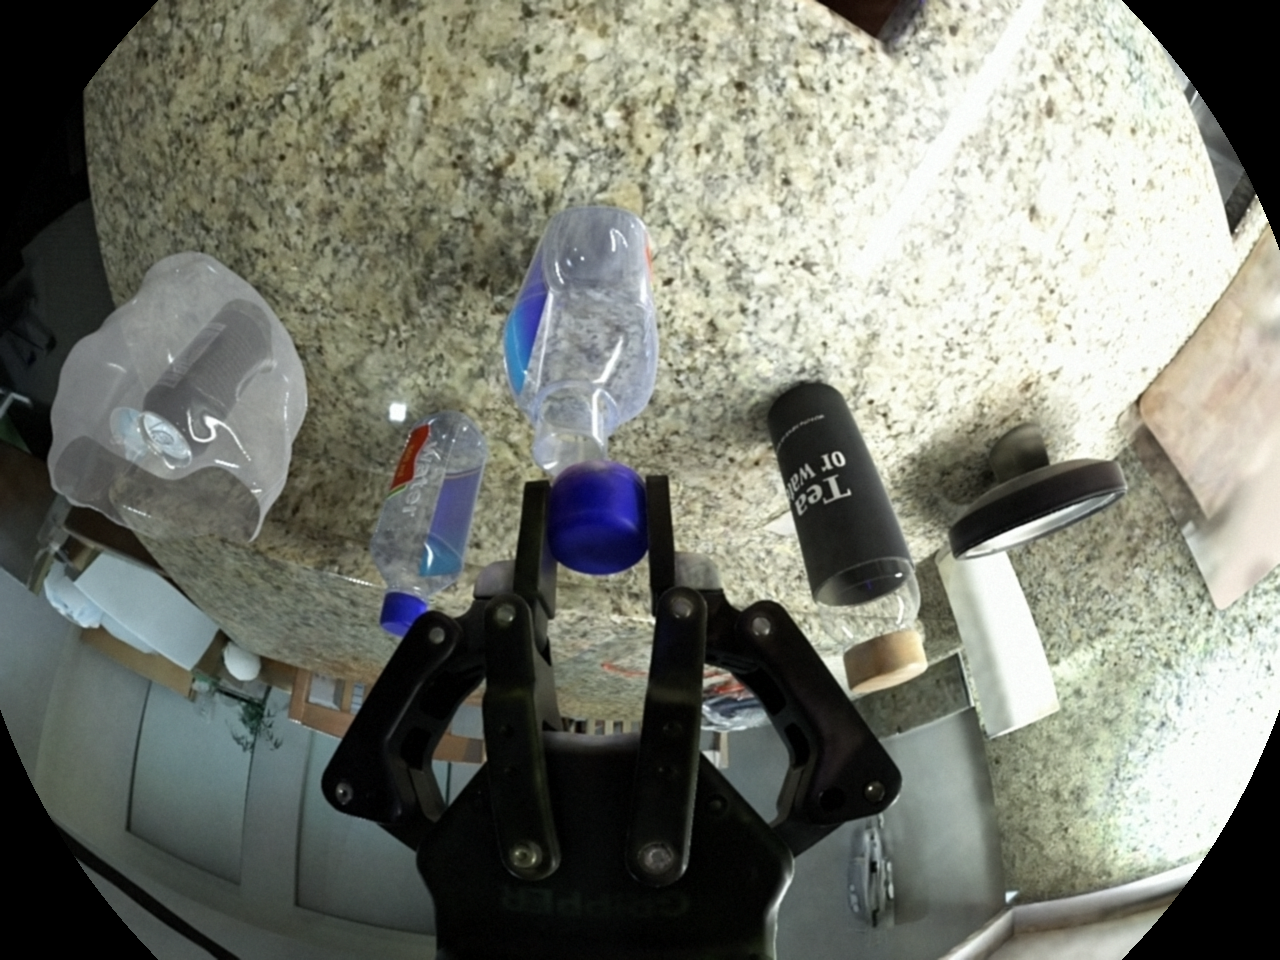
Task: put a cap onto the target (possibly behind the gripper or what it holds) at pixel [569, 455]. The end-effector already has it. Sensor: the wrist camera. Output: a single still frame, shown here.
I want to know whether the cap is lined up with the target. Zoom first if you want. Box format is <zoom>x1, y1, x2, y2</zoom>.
<zoom>480, 350, 710, 580</zoom>
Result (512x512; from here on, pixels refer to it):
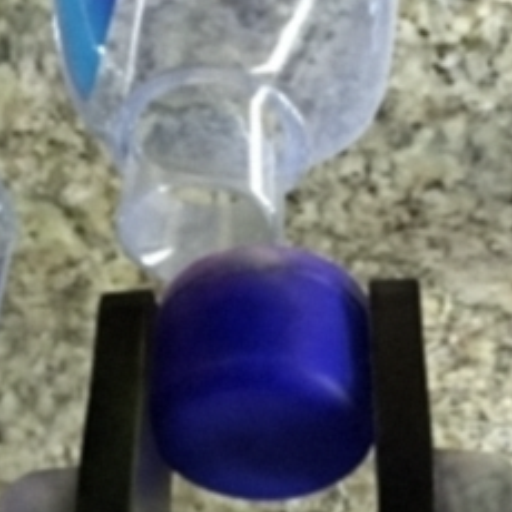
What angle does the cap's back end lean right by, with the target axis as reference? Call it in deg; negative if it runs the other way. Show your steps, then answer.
Leading end at (265, 324)
20 mm back along its center line: (260, 436)
If it were straight, that would be at (262, 445)
The difference has a component of 2.2 px left
At about 7.7 px/mm, that's 2.2 / 7.7 = 0.3 mm
Its back end leans asin(0.3 / 20) = 1° that way, so its leading end points right
=> -1
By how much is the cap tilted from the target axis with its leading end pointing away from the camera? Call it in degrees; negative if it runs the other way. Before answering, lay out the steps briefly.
If it were straight, the cap would be seen about 52° from end-on
It's seen about 47° from end-on
Its back end leans 52 - 47 = 5° towards the camera, so its leading end points away from the camera
=> 5
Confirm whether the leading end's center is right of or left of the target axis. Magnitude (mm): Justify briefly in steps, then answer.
Leading end at (265, 324), target at (199, 234)
Gap along the axis ≈ 14.6 mm
Pushed straight on, it lands at (268, 247)
Its miss has a component of 69.3 px right
Scale that way ≈ 6.66 px/mm
Offset = 69.3 / 6.66 = 10.4 mm
=> Right, 10.4 mm
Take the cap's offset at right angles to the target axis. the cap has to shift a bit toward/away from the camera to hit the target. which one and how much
toward, 1.8 mm
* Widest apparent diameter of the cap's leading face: 217 px
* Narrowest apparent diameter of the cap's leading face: 149 px
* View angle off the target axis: 48°
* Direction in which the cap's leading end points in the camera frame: [-0.03, -0.70, 0.71]
